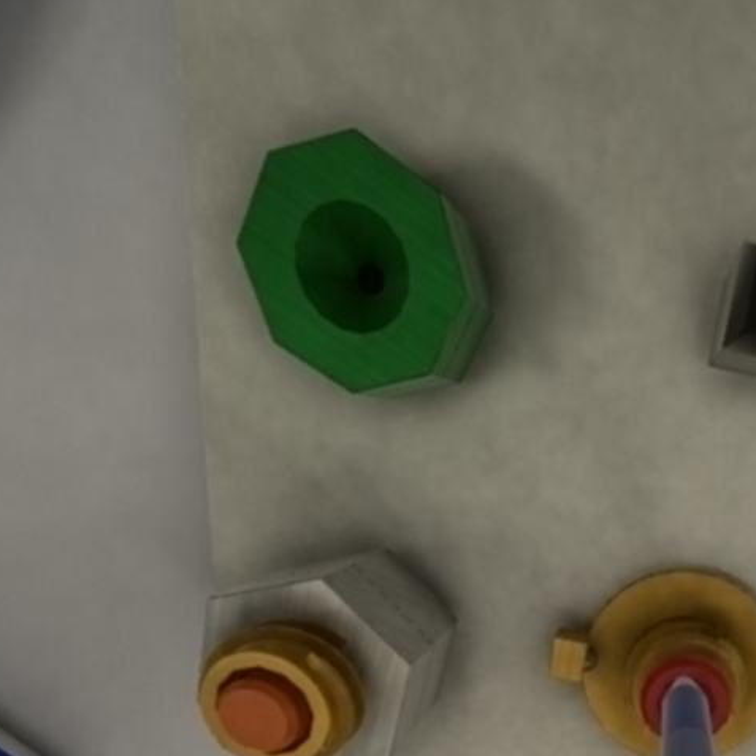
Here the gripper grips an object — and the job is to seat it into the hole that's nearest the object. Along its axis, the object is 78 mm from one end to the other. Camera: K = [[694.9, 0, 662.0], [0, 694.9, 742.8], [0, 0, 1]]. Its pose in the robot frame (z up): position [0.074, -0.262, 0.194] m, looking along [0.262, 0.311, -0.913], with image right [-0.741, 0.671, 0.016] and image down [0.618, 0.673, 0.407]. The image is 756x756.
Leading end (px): (684, 684)
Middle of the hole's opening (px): (686, 704)
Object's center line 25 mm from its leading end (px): (686, 738)
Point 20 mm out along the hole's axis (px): (691, 747)
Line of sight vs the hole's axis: 21 deg
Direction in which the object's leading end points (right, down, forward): [0.01, -0.41, 0.91]
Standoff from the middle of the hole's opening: 4 mm
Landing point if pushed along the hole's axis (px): (683, 678)

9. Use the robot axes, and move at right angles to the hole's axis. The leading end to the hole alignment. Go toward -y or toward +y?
+y

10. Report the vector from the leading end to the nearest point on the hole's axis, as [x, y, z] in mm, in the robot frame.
[3.1, 4.4, 0.0]

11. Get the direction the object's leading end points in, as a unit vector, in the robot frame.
[-0.02, 0.02, -1.00]

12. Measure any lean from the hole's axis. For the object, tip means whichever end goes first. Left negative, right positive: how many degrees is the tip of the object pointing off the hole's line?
2°

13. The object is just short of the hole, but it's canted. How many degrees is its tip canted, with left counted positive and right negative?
-2°

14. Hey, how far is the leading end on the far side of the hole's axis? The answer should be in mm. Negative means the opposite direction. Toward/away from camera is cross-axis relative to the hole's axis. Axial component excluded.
-5

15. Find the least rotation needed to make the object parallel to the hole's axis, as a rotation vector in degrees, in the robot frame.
[-1, -1, 0]
